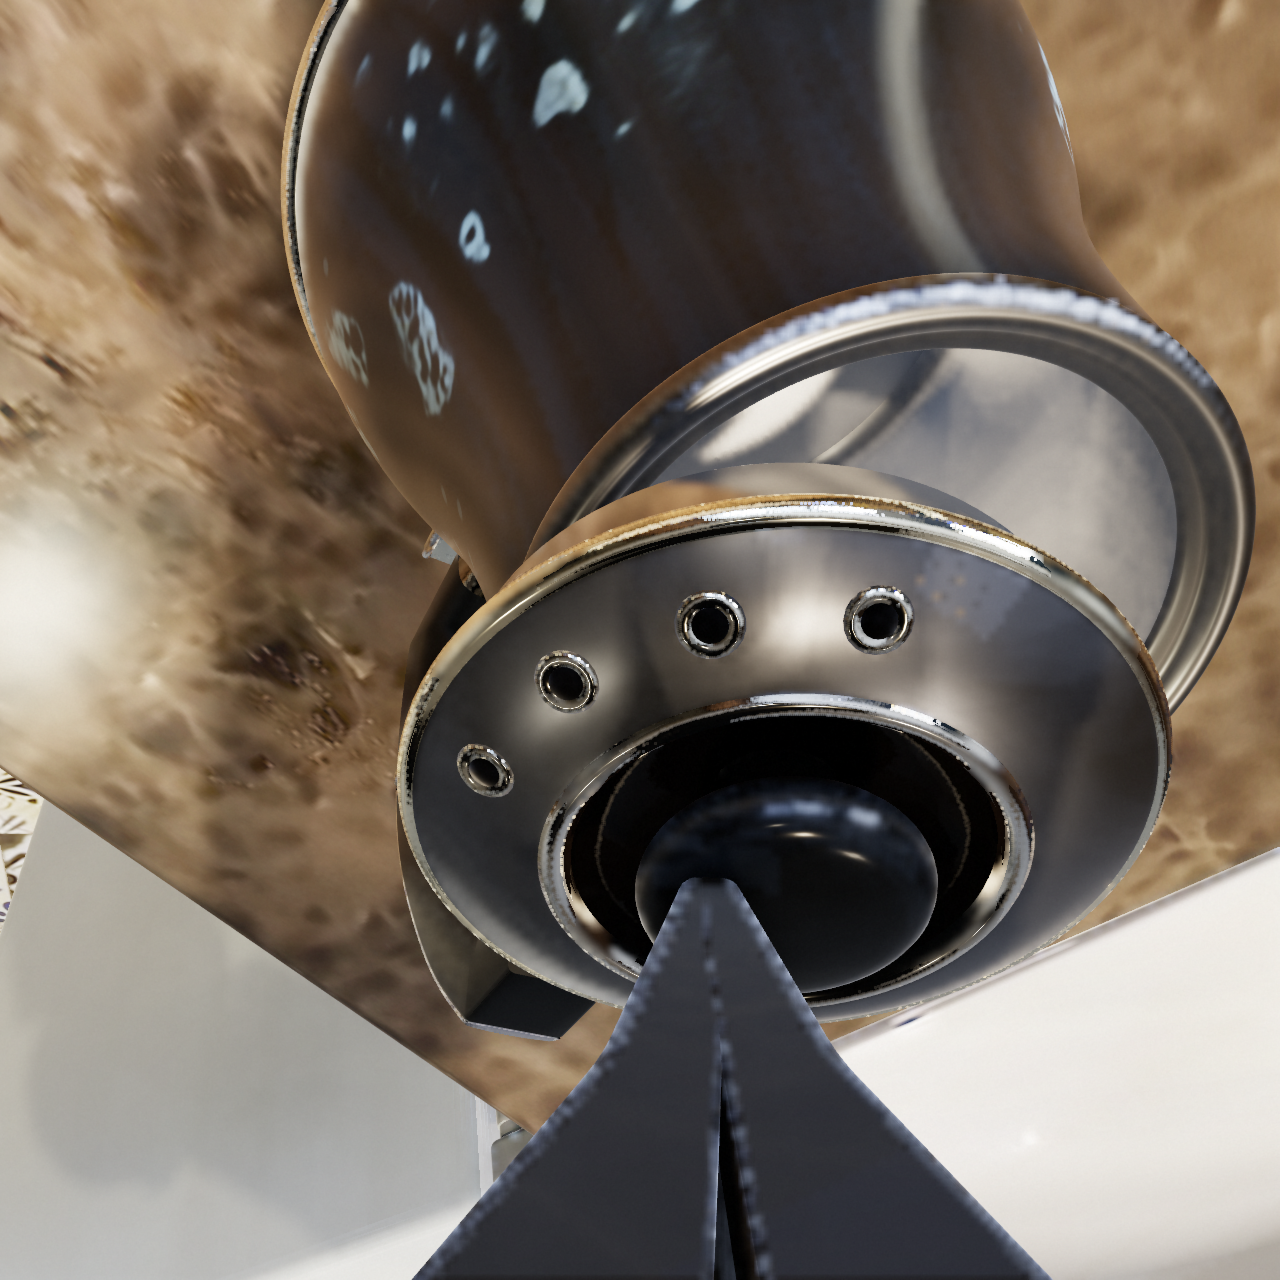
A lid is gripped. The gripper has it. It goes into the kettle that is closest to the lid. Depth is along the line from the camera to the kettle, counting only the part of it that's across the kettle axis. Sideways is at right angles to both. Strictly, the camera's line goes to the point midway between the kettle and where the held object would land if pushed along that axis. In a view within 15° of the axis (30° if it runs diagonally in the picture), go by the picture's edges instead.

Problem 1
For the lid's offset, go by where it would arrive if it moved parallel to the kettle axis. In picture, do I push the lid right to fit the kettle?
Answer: Yes
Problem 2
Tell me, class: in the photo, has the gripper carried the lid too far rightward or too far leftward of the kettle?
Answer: It has carried it too far leftward.
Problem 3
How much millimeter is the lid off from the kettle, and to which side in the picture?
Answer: 16.1 mm to the left
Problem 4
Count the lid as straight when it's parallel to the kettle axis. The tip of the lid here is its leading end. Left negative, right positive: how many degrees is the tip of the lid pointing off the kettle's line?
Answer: 10°
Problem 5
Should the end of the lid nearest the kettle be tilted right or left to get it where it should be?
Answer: left
